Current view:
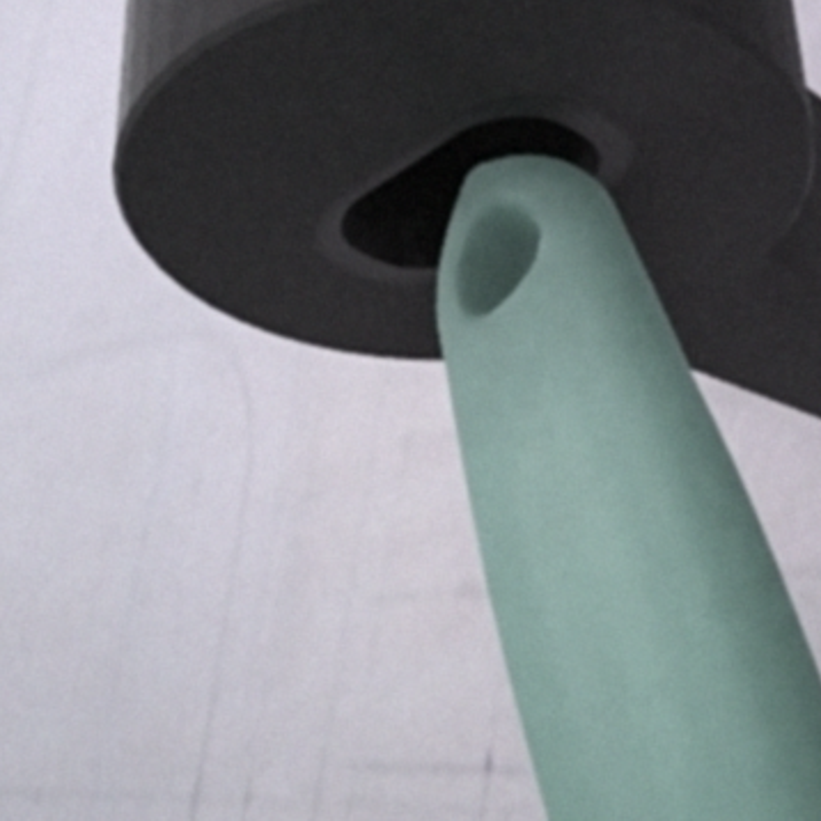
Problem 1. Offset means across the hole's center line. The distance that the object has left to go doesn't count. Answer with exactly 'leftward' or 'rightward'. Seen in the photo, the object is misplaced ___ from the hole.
rightward
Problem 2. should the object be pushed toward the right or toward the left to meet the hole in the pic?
toward the left
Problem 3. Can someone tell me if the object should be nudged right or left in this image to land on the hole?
It should be nudged left.
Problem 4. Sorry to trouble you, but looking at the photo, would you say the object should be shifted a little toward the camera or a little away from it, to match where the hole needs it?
away
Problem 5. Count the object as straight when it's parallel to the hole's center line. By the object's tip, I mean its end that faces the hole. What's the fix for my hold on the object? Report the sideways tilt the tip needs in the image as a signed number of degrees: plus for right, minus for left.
11°
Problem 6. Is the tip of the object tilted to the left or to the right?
The tip is tilted to the left.
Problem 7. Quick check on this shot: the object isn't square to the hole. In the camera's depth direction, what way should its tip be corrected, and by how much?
Toward the camera, 11°
